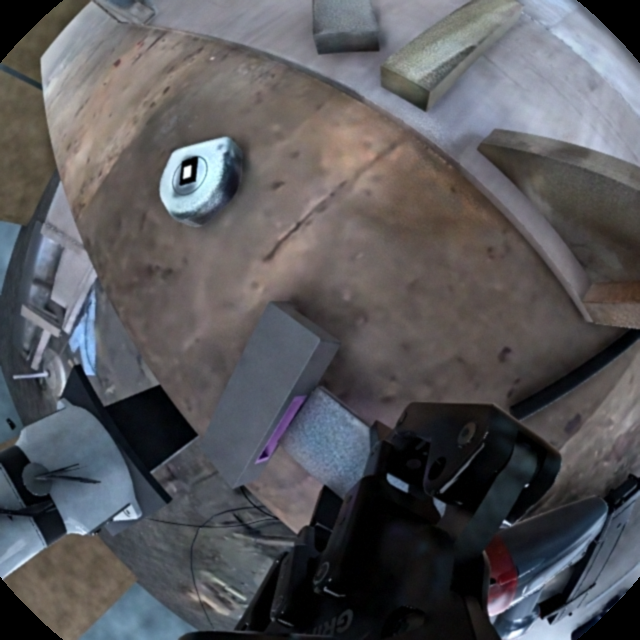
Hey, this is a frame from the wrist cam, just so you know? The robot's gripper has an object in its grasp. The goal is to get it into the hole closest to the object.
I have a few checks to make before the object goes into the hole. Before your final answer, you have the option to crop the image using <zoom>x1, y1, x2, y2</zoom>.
<zoom>240, 360, 390, 510</zoom>
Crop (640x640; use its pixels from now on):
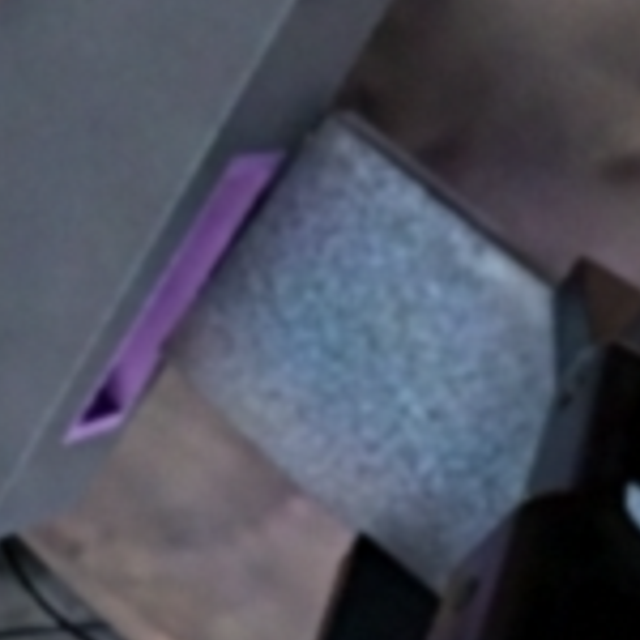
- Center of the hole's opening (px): (169, 306)
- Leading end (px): (249, 232)
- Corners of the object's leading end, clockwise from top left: (321, 105), (347, 106), (185, 342), (155, 350)
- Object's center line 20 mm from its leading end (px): (347, 320)
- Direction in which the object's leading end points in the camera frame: [-0.72, -0.49, 0.49]
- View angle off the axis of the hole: 68°
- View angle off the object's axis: 69°
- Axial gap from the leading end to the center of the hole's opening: 0 mm
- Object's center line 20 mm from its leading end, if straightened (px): (346, 320)
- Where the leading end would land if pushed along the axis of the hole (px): (248, 231)
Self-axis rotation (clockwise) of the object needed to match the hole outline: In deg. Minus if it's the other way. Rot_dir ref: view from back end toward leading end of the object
-5
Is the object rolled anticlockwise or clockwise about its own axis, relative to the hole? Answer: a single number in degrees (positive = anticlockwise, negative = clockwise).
-5
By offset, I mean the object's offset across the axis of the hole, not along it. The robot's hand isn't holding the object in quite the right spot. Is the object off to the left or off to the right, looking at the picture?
It's off to the right.
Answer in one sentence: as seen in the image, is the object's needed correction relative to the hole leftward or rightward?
Its needed correction is leftward.
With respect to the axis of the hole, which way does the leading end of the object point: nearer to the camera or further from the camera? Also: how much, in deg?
1° nearer
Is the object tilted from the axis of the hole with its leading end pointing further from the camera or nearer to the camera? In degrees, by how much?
1° nearer
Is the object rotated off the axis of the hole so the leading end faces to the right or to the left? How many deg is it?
0°
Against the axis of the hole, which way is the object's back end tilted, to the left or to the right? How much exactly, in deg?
0°
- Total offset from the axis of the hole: 16 mm
